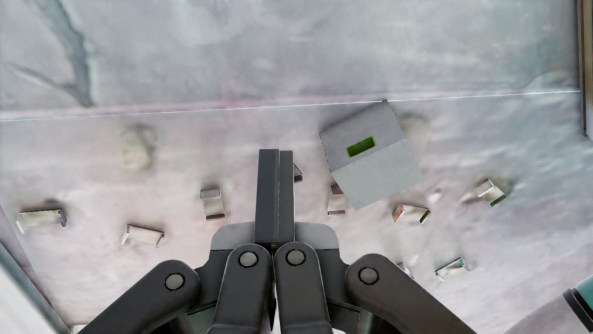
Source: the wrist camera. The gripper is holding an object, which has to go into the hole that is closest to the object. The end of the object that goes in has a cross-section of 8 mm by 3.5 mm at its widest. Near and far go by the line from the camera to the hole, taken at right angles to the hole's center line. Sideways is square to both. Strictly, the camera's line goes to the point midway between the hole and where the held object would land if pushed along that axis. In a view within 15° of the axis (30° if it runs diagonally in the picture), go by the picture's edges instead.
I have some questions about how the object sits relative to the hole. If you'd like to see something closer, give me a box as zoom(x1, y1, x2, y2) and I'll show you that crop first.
zoom(180, 0, 450, 270)
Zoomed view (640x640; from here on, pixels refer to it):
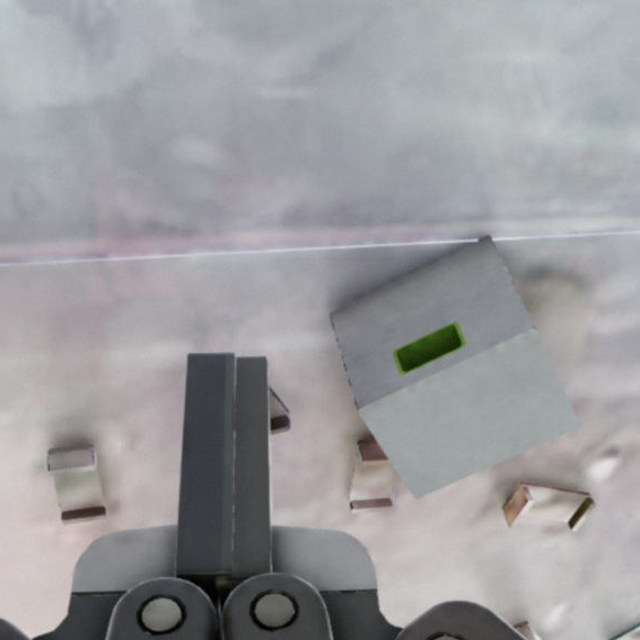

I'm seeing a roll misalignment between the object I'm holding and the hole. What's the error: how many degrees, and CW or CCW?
13° CW

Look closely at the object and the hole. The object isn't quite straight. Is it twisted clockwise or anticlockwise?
clockwise

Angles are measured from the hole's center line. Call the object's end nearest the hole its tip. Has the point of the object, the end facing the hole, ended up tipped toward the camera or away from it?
Away from it

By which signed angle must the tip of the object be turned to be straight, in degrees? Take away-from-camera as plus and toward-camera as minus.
-8°

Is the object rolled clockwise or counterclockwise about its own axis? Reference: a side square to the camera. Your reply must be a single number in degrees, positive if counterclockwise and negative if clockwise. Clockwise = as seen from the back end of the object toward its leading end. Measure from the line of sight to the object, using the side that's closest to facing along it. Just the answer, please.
-32
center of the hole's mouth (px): (428, 348)
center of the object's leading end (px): (266, 426)
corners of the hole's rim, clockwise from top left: (395, 351), (453, 323), (463, 345), (403, 373)
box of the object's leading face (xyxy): [243, 411, 291, 442]
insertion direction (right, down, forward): [0.44, 0.61, 0.66]
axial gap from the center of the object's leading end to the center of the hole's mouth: 1.8 mm
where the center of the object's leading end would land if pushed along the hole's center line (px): (272, 433)
